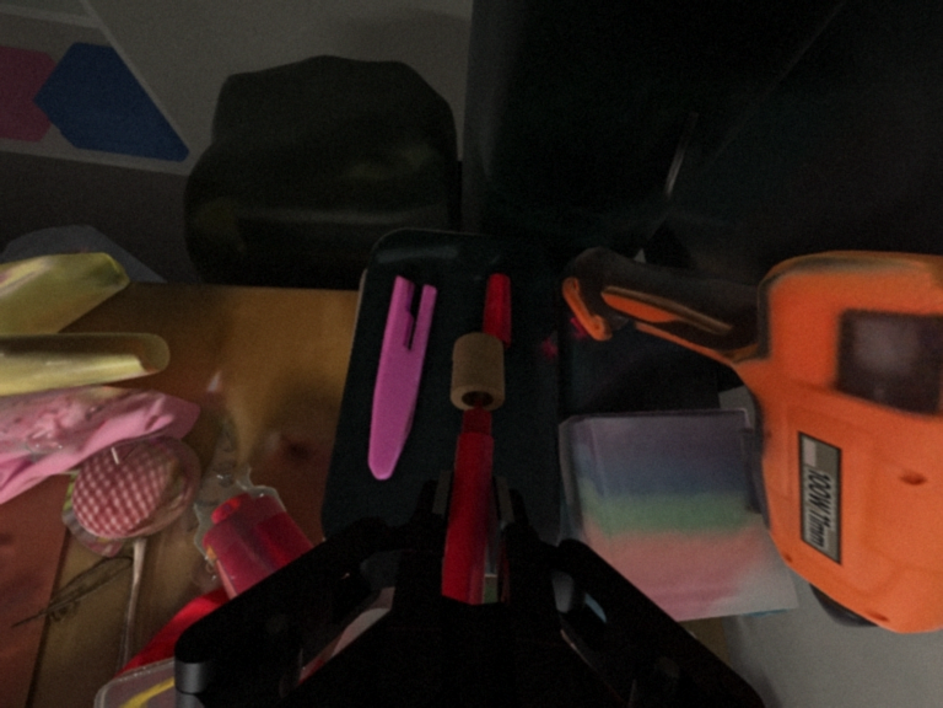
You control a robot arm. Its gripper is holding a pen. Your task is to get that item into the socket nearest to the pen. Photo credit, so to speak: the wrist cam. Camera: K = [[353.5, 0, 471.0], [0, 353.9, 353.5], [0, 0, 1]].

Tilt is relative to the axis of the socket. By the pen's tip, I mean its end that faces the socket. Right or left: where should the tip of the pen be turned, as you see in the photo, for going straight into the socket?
left
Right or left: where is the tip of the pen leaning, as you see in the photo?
right
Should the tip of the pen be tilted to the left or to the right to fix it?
The tip should be tilted to the left.
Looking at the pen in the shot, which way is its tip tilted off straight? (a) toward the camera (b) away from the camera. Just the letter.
a
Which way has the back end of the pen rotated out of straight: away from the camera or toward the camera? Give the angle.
Away from the camera, 5°
